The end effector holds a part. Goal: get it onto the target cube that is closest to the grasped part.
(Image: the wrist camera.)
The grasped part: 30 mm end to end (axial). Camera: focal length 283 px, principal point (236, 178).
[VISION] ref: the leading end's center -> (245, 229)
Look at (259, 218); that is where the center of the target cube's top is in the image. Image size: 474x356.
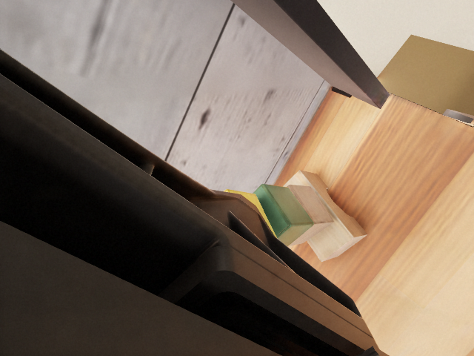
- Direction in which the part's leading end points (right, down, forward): [0.48, 0.12, 0.87]
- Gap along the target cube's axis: 10 mm
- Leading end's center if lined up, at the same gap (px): (248, 219)
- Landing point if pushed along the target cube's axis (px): (256, 228)
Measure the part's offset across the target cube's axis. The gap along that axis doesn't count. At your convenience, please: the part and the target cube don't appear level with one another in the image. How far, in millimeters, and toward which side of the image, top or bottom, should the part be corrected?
Toward the top, 5 mm
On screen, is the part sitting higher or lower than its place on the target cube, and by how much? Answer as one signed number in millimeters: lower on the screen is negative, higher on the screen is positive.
-5 mm
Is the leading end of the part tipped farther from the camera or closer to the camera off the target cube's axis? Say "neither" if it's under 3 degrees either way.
Farther
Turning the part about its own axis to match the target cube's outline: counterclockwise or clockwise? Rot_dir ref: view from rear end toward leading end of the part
Counterclockwise
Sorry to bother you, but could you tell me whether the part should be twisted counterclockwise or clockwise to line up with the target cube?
Counterclockwise
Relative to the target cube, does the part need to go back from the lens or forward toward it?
Forward toward the lens, 2 mm.
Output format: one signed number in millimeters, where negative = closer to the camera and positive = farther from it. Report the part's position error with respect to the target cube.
2
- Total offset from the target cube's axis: 6 mm
